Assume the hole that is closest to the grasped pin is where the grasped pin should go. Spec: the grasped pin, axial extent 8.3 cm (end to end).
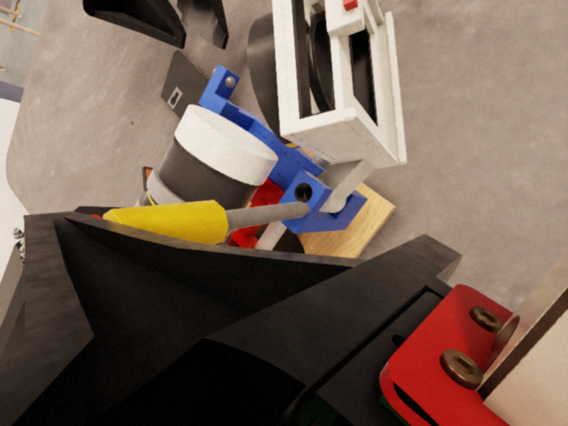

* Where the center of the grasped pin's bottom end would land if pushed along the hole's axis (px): (308, 208)
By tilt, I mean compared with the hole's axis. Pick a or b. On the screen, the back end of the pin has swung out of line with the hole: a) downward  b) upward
a
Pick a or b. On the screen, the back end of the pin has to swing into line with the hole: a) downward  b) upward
b
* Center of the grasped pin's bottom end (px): (307, 208)
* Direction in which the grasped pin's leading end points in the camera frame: [0.66, -0.10, 0.75]
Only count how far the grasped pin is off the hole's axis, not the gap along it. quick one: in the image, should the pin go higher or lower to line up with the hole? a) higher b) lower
a
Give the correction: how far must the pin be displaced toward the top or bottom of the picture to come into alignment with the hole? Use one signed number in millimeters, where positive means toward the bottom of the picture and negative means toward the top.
-6.7 mm
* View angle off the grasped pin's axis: 37°
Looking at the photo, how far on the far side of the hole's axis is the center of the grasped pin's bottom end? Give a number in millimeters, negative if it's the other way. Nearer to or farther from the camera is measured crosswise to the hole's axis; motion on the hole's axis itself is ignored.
-3.5
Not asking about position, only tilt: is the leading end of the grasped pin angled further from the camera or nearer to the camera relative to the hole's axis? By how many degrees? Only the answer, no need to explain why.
11° nearer
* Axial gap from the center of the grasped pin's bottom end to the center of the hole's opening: 1.5 mm
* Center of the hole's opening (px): (303, 192)
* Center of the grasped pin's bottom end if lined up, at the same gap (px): (301, 192)
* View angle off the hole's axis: 26°
